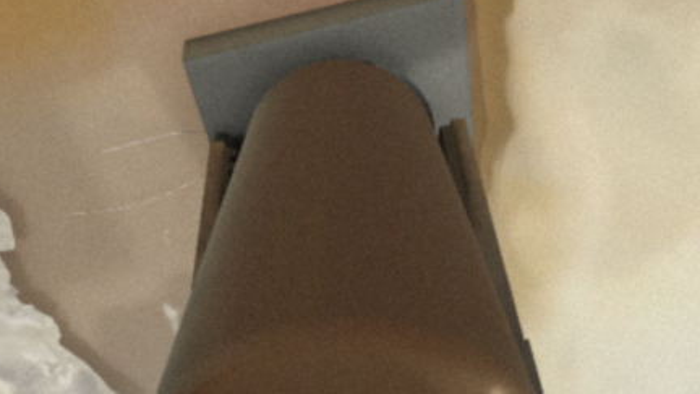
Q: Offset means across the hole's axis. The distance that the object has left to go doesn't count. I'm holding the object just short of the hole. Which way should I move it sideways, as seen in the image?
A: Right.
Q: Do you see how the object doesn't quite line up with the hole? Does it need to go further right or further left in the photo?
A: It needs to go further right.
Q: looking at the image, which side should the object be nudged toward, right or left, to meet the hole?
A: right
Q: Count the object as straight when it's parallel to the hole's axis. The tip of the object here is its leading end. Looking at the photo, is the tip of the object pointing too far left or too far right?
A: It's pointing too far right.
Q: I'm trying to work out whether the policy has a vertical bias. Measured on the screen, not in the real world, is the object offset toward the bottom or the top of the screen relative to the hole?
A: Top
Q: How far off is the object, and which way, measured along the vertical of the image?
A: 3 mm toward the top
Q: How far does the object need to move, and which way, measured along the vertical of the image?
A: 3 mm toward the bottom
